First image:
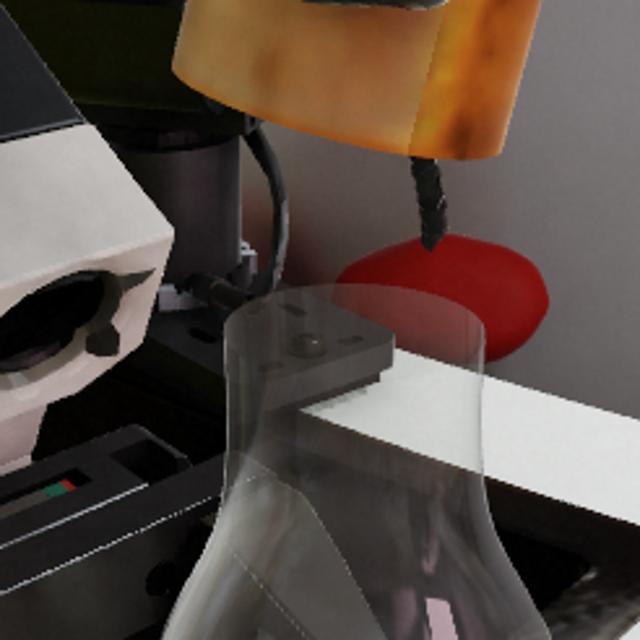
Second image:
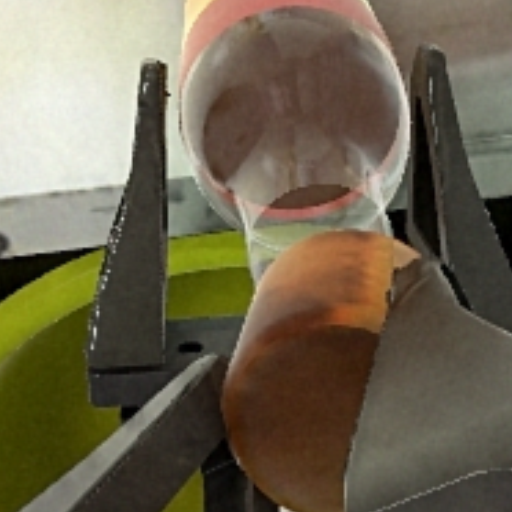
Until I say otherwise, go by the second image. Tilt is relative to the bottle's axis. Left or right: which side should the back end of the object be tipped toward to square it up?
Right
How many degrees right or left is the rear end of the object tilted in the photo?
9° left.
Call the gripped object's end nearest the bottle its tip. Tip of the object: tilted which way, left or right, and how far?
9° to the right
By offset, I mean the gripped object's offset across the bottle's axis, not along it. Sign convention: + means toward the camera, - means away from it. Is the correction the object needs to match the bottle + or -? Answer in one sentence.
The correction is +.
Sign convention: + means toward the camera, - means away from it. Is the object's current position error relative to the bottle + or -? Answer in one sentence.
The error is -.
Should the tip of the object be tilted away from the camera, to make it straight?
No
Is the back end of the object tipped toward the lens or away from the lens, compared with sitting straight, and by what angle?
Toward the lens, 10°
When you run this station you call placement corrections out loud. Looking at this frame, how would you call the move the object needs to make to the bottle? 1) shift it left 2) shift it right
1
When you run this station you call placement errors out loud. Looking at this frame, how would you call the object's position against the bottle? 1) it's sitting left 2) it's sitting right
2
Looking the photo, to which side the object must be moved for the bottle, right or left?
Left
